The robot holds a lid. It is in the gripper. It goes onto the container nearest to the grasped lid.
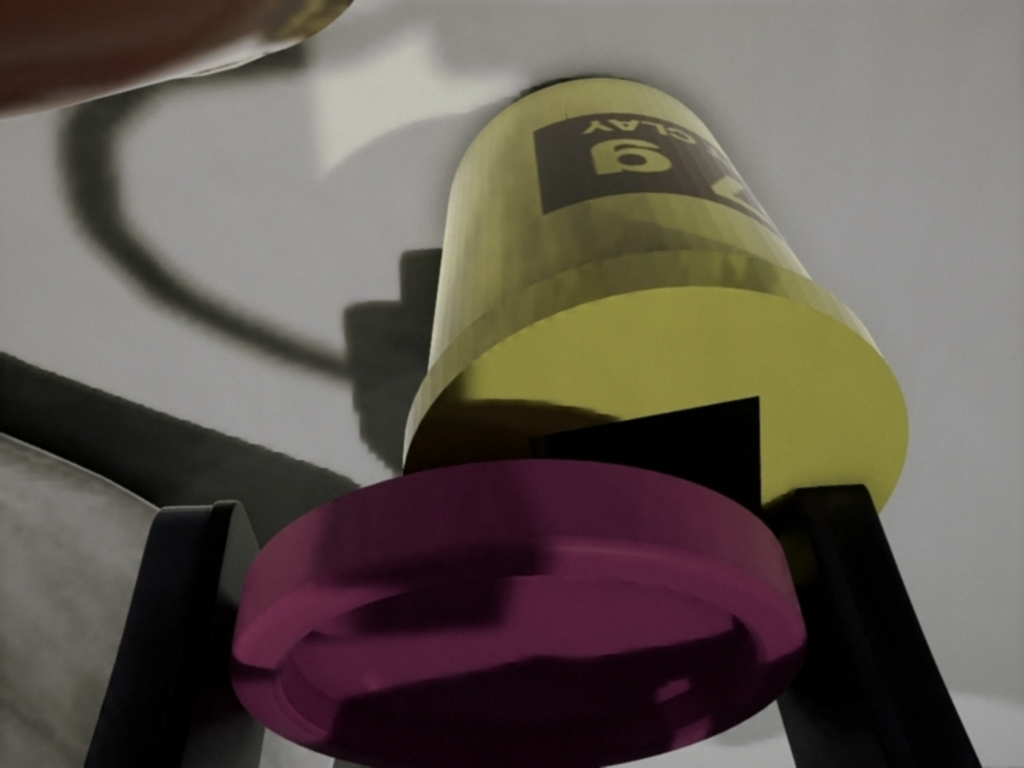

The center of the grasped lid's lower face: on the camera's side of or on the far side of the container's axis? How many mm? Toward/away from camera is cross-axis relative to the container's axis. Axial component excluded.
Far side, 9.1 mm
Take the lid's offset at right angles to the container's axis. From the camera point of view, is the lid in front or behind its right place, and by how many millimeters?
Behind, 9.1 mm
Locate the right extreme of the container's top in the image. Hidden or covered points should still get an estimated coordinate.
(907, 458)
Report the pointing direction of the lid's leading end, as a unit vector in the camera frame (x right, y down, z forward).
[-0.05, -0.76, 0.65]
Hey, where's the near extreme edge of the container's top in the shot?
(642, 288)
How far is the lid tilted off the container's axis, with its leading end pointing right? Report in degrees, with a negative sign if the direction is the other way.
1
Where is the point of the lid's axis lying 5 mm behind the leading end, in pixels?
(519, 666)
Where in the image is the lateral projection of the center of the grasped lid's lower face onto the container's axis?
(663, 536)
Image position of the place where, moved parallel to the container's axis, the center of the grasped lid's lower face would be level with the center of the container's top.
(514, 571)
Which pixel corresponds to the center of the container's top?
(652, 492)
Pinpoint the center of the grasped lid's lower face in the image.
(517, 615)
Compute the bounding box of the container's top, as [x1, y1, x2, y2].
[400, 285, 909, 633]
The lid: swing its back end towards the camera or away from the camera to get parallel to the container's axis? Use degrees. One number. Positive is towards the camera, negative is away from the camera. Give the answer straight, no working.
8
